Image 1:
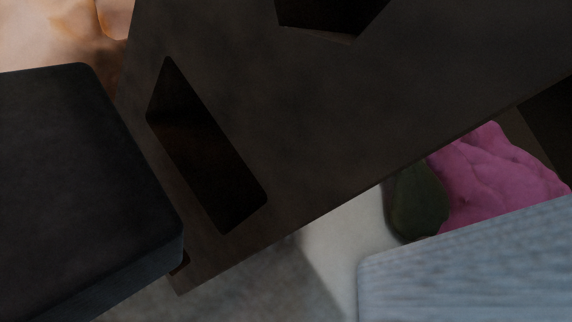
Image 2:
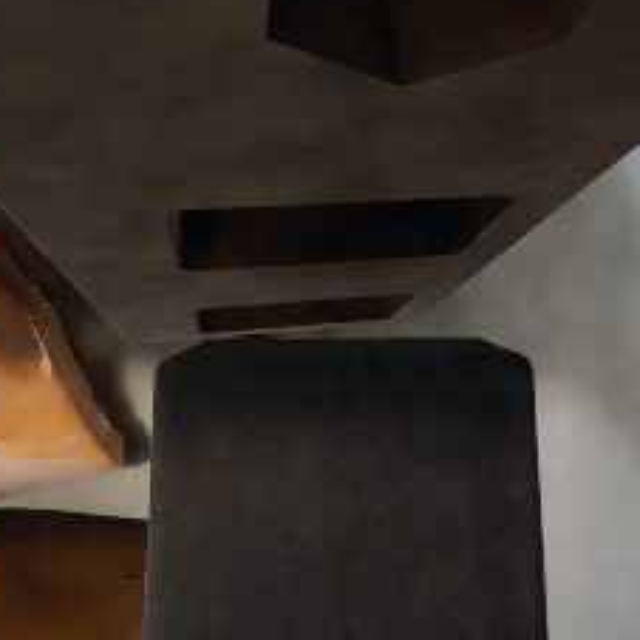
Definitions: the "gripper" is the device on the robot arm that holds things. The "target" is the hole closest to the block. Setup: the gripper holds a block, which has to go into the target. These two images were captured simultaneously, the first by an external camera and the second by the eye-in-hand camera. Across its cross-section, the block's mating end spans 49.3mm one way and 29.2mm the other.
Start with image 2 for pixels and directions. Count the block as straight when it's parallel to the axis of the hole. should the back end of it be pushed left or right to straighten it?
right
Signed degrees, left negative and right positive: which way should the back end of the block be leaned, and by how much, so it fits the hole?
+6°
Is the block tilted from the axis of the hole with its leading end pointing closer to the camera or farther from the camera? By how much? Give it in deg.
13° closer
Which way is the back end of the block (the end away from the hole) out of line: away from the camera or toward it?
Away from the camera
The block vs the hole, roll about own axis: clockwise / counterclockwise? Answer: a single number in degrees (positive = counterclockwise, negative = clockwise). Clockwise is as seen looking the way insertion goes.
+8
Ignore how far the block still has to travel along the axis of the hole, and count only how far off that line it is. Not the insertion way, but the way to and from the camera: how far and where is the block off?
1.5 mm too close to the camera
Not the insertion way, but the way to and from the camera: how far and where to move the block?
1.5 mm farther from the camera
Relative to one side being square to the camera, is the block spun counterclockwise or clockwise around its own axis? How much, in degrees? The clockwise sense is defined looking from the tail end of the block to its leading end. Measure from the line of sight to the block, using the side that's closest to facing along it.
1° clockwise
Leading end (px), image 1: [140, 166]
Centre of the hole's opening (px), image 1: [197, 152]
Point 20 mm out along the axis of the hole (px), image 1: [130, 175]
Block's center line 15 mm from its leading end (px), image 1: [70, 192]
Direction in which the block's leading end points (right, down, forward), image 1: [0.74, -0.38, 0.56]
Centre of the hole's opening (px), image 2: [336, 236]
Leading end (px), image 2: [345, 344]
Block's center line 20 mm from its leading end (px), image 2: [345, 486]
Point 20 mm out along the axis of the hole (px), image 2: [349, 364]
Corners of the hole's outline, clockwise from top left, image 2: [162, 210], [520, 195], [457, 254], [180, 271]
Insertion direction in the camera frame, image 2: [-0.11, -0.92, 0.37]
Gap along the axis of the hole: 17.3 mm
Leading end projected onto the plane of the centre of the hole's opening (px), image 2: [334, 234]
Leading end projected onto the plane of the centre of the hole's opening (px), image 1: [197, 148]
